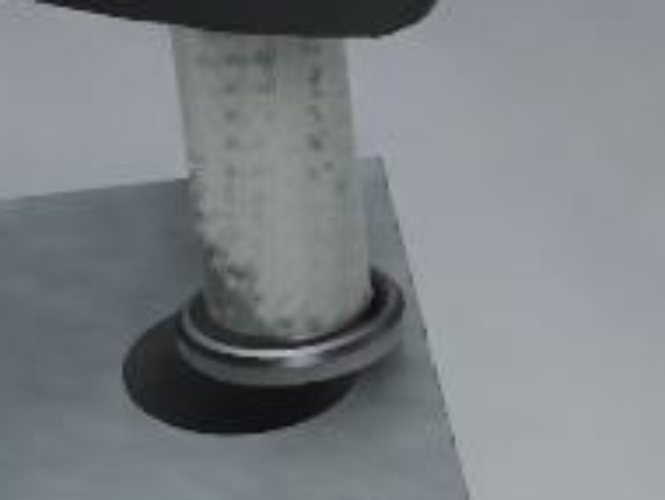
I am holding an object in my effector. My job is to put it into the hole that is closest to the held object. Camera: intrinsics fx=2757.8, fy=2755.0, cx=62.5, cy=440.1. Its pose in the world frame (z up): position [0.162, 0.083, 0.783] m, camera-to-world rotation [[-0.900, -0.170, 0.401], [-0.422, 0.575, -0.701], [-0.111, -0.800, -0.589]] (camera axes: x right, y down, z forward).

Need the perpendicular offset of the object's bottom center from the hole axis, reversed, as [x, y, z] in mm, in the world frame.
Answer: [2.9, 1.9, 0.0]
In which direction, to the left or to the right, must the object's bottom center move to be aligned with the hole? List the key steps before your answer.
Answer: Bottom at (291, 332), hole at (241, 363)
Gap along the axis ≈ 1.8 mm
Pushed straight in, it lands at (293, 355)
Its miss has a component of 52.2 px to the right
Scale that way ≈ 15.23 px/mm
Offset = 52.2 / 15.23 = 3.4 mm
So: Left
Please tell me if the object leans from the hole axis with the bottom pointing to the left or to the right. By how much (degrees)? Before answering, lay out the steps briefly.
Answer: Bottom at (291, 332)
10 mm back along its center line: (276, 195)
If it were straight, that would be at (282, 203)
The difference has a component of 5.4 px to the left
At about 15.8 px/mm, that's 5.4 / 15.8 = 0.3 mm
Its rear end leans asin(0.3 / 10) = 2° that way, so its bottom points to the right
So: 2 degrees right
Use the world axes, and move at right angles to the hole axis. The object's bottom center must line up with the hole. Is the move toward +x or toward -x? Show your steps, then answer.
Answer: Move to the right ≈ -3.4 mm, along [-0.91, -0.41, 0.00]
Move further from the camera ≈ -0.5 mm, along [0.41, -0.91, 0.00]
x: -3.4 × -0.91 + -0.5 × 0.41 = 2.9 mm
So: +x
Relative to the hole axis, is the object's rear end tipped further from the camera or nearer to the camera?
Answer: Further
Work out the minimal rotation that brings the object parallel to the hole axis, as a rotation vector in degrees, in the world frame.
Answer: [-5, -4, 0]
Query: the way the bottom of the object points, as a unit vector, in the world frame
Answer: [-0.07, 0.08, -0.99]
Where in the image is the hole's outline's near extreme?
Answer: (246, 435)
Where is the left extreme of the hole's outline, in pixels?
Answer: (122, 373)
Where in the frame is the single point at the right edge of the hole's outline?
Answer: (362, 353)
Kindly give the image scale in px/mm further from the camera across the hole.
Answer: 8.7
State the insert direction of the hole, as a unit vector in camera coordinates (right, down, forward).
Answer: [0.11, 0.80, 0.59]
